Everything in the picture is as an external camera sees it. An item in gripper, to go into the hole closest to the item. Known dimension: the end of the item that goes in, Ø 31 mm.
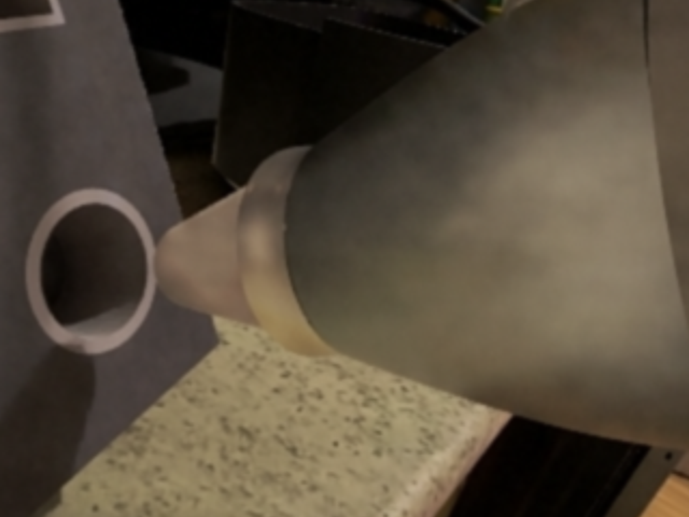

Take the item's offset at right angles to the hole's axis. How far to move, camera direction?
2.7 mm toward the camera.

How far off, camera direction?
2.7 mm too far from the camera.

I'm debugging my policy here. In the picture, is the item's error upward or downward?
Upward

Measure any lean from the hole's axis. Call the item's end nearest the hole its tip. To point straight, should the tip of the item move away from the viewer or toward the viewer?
toward

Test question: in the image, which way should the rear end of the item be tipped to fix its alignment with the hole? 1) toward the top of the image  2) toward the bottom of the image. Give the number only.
2
